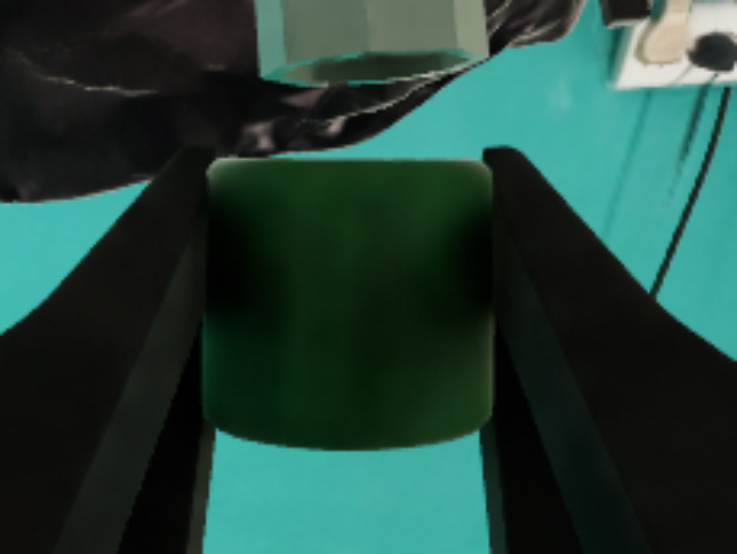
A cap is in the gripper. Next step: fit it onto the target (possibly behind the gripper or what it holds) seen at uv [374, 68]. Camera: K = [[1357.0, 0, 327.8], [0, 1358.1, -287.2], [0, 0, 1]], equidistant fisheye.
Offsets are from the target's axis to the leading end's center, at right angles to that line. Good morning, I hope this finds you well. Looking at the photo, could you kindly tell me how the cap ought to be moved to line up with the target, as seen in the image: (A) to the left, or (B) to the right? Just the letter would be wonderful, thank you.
B
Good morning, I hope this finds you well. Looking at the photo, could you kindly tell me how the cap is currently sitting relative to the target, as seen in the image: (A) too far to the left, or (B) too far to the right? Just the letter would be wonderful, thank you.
A
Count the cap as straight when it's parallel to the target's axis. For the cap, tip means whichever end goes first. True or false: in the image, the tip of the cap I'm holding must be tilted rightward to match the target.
False
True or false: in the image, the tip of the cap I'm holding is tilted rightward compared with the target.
True
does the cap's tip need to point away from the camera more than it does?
yes
